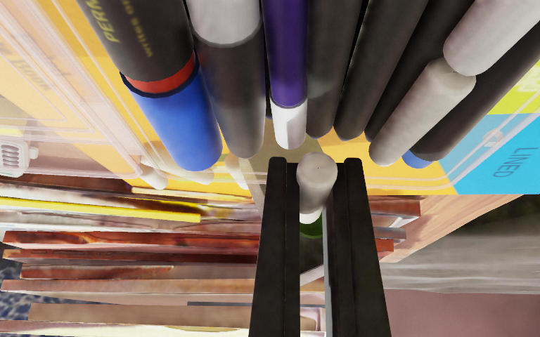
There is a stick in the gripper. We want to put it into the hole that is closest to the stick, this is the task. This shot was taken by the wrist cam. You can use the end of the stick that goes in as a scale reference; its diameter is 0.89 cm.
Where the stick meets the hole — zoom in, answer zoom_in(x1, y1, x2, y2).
zoom_in(240, 150, 340, 250)
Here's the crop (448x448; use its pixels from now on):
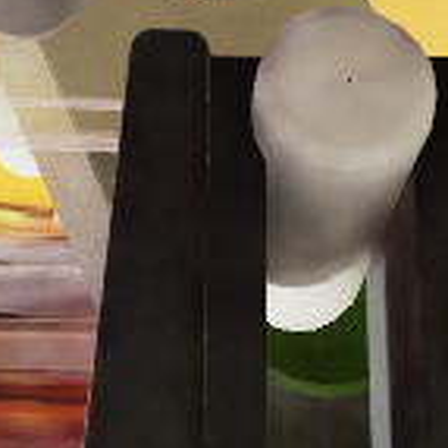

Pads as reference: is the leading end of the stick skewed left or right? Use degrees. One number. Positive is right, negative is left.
0

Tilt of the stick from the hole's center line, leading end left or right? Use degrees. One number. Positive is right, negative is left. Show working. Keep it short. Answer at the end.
Leading end at (297, 273)
30 mm back along its center line: (338, 125)
If it were straight, that would be at (340, 123)
The difference has a component of 1.2 px left
At about 19.11 px/mm, that's 1.2 / 19.11 = 0.1 mm
Its tail end leans asin(0.1 / 30) = 0° that way
Final answer: 0
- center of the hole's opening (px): (326, 283)
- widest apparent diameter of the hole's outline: 204 px
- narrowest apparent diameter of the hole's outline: 194 px
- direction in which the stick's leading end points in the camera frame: [0.01, 0.35, 0.94]
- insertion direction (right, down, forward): [0.00, 0.36, 0.93]
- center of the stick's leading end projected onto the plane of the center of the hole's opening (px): (296, 276)
